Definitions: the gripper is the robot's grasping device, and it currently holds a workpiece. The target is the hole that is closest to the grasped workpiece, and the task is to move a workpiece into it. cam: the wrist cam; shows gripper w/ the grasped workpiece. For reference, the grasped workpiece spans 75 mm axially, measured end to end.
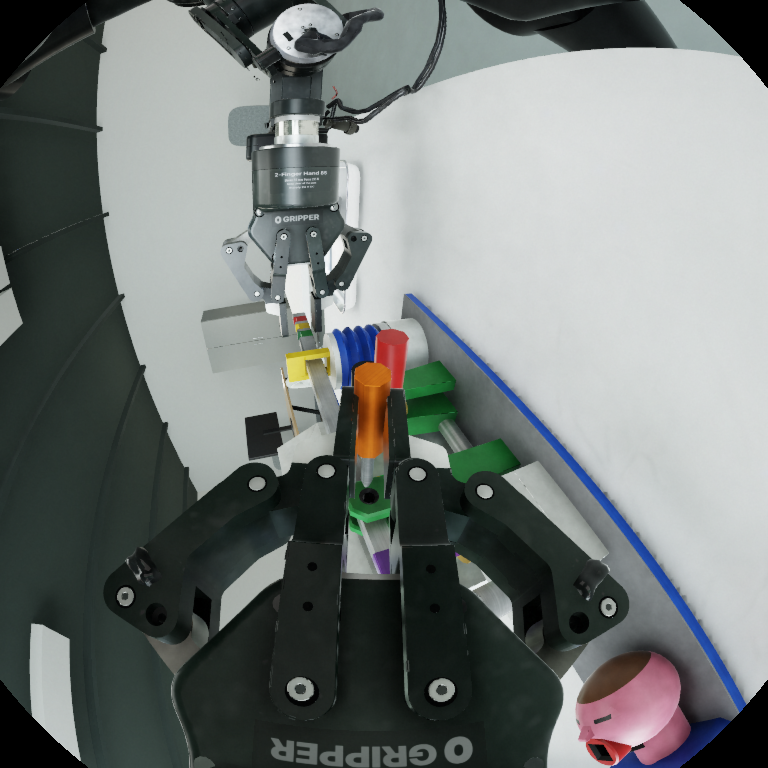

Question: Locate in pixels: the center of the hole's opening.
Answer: [369, 496]

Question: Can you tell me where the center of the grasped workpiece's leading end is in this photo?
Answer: [366, 484]

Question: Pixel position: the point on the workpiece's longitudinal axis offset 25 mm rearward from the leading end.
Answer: [367, 457]

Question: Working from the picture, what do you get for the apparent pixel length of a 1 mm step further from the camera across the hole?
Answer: 1.6

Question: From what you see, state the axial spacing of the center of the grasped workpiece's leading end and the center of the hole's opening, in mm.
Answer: 7 mm

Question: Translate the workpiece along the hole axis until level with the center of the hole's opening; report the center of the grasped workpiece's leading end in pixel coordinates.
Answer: [365, 492]

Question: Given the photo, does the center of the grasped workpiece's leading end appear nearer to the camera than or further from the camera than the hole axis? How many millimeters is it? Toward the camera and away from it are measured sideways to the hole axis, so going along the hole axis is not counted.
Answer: Further, 2 mm

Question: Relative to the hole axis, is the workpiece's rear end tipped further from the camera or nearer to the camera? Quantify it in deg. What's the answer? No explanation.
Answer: Nearer, 3°

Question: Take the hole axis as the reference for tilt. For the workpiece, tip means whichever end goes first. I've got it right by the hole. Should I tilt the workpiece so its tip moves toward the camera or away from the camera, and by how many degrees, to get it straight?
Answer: Tip toward the camera, 3°

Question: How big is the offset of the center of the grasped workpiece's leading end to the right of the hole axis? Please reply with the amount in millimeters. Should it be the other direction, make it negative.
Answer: -2

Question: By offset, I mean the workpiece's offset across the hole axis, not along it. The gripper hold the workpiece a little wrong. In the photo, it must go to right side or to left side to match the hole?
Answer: Right side
